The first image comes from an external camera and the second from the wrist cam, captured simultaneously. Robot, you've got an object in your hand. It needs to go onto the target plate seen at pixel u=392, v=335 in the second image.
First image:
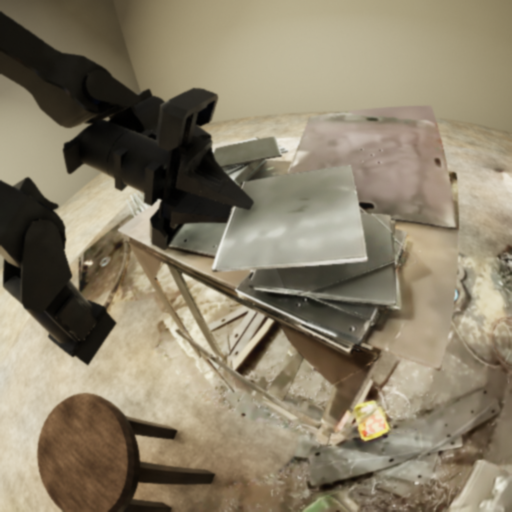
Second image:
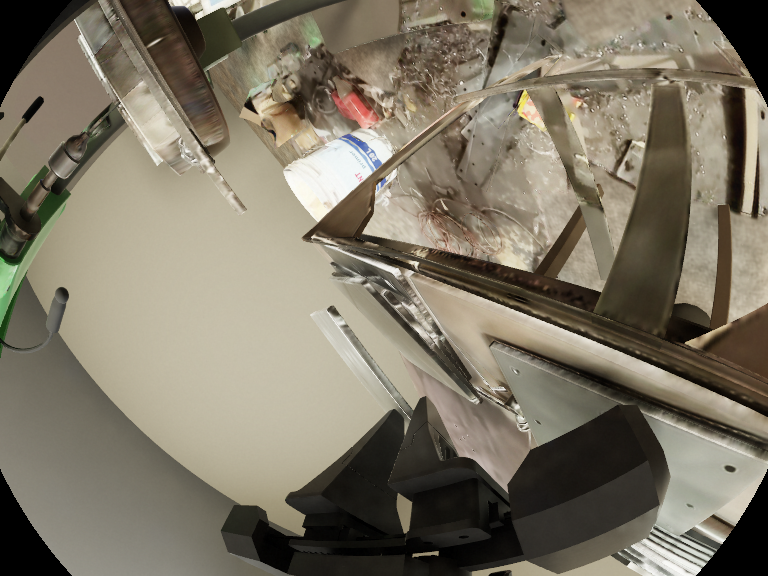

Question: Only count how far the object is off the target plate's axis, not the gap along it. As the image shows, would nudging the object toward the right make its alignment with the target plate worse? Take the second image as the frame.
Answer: Yes

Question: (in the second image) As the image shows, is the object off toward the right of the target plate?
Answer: Yes

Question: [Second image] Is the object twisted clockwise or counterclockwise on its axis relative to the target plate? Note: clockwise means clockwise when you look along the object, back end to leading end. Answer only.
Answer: Counterclockwise

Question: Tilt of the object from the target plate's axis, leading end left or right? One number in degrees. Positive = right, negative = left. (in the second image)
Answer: +7

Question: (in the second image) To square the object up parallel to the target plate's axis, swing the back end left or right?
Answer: Right

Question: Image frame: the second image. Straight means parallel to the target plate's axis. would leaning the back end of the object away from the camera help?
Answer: yes

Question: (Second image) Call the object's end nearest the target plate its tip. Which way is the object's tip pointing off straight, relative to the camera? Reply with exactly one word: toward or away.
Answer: away

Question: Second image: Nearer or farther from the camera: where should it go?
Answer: farther

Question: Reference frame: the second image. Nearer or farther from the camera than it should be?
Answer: nearer

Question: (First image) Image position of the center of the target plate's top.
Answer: (330, 245)

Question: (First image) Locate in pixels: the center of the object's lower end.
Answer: (290, 213)

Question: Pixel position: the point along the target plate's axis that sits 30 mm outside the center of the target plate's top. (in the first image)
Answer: (329, 219)

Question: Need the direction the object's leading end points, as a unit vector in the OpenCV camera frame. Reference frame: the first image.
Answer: [0.32, 0.63, 0.71]

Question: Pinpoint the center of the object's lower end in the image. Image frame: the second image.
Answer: (374, 381)

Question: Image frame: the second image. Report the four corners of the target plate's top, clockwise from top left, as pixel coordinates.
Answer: (327, 278), (361, 281), (477, 406), (408, 361)

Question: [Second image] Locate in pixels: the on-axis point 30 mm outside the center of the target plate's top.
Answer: (367, 361)

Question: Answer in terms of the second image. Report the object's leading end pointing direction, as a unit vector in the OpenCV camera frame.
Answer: [0.76, -0.57, 0.32]

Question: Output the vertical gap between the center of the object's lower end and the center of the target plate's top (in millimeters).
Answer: 37

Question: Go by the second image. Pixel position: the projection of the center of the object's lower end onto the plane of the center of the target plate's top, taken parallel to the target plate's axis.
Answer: (409, 343)

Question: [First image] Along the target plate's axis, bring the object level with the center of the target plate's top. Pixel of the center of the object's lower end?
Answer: (295, 243)

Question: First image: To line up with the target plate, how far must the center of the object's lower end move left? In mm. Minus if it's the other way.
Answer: -35

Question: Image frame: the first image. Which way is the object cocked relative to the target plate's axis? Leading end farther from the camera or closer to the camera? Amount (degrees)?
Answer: 8° farther

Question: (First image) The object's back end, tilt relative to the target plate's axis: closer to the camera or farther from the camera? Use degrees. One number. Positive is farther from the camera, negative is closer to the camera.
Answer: -8
